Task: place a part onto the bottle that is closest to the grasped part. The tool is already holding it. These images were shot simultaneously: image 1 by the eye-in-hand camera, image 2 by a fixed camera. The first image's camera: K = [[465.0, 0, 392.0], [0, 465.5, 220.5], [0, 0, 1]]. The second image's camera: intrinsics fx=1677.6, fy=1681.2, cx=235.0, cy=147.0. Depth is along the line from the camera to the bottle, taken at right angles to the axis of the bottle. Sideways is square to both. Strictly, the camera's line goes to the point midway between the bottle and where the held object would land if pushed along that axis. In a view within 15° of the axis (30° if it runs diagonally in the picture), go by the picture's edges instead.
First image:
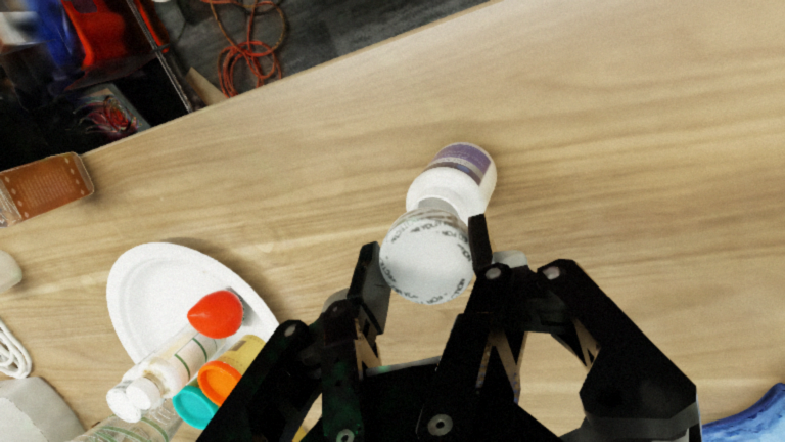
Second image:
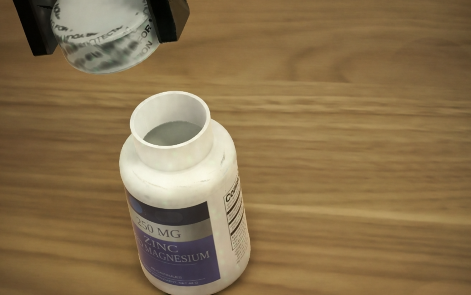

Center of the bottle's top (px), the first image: (434, 221)
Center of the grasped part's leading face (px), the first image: (430, 246)
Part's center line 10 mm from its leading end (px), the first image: (427, 256)
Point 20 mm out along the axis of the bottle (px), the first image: (425, 237)
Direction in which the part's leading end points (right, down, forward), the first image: [0.18, -0.37, 0.91]
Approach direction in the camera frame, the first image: [0.32, -0.40, 0.86]
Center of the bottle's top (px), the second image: (169, 119)
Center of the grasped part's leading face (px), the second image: (115, 39)
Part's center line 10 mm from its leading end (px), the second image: (107, 18)
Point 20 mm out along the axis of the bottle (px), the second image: (162, 81)
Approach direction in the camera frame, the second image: [0.11, 0.69, 0.72]
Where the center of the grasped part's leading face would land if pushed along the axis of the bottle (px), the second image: (135, 129)
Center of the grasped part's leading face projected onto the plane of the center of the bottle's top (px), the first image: (452, 206)
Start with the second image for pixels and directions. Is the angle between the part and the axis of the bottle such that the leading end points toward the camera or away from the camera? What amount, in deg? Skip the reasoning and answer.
Toward, 3°
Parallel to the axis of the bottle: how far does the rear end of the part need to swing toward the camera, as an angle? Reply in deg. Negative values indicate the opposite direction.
3
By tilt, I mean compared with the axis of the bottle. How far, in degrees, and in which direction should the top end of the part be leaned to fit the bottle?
8° to the right
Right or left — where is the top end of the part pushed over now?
It is pushed over to the left.
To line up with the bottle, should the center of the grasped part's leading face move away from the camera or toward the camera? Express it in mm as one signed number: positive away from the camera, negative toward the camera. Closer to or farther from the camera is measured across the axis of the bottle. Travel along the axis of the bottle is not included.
2.0
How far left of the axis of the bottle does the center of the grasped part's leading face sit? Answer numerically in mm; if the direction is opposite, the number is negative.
13.8
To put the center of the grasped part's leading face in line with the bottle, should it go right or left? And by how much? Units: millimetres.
Right, 13.8 mm
